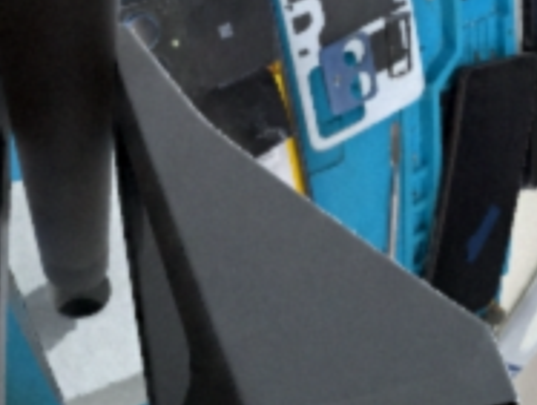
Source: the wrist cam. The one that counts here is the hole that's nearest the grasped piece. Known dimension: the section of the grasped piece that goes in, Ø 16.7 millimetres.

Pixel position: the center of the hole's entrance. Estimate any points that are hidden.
(78, 289)
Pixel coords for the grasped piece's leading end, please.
(75, 263)
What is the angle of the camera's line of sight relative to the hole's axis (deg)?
22°
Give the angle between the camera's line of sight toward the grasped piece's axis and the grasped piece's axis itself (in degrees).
20°
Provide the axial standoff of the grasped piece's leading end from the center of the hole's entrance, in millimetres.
19.1 mm
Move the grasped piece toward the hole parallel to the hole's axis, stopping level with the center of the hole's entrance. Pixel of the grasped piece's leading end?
(78, 290)
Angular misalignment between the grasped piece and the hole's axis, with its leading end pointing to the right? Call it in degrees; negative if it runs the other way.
0
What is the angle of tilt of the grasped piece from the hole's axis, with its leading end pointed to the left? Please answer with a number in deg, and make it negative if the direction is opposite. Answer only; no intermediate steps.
0
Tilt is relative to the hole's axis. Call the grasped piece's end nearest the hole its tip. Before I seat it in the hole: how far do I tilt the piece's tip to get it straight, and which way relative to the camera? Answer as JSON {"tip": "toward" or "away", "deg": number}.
{"tip": "toward", "deg": 4}
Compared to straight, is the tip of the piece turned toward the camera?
No
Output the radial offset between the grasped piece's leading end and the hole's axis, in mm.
0.4 mm
